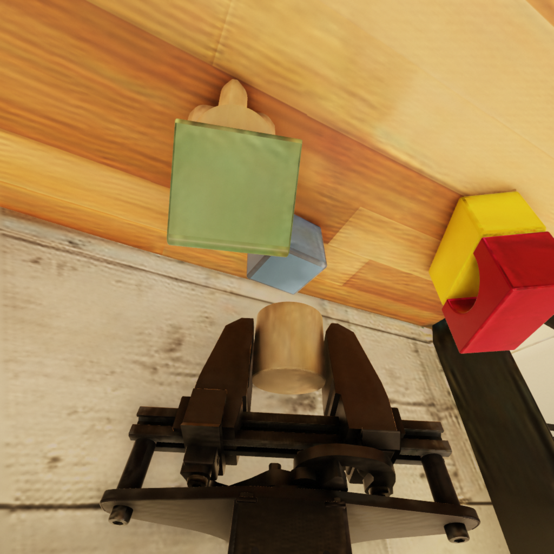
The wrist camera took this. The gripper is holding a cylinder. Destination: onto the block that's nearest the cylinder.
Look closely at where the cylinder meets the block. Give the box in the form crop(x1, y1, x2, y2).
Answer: crop(180, 200, 400, 420)
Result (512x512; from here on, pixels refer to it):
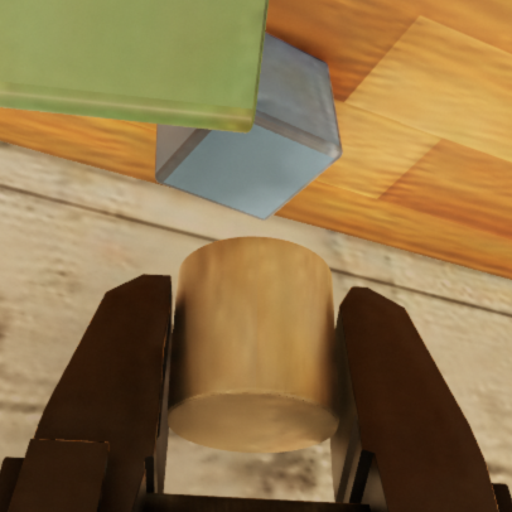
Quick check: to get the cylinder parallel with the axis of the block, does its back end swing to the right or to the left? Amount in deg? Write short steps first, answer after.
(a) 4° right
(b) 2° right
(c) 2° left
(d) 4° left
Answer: Leading end at (254, 276)
20 mm back along its center line: (252, 376)
If it were straight, that would be at (260, 376)
The difference has a component of 8.0 px to the left
At about 5.72 px/mm, that's 8.0 / 5.72 = 1.4 mm
Its back end leans asin(1.4 / 20) = 4° that way, so its leading end points to the right
Answer: a
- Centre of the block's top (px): (247, 170)
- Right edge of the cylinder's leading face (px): (331, 277)
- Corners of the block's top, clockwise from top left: (224, 103), (346, 155), (266, 224), (153, 184)
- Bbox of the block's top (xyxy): [153, 103, 346, 224]
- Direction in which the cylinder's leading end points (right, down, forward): [0.04, -0.79, 0.61]
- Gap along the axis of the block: 25.8 mm
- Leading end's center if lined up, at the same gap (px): (254, 275)
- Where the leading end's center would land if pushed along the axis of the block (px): (248, 171)
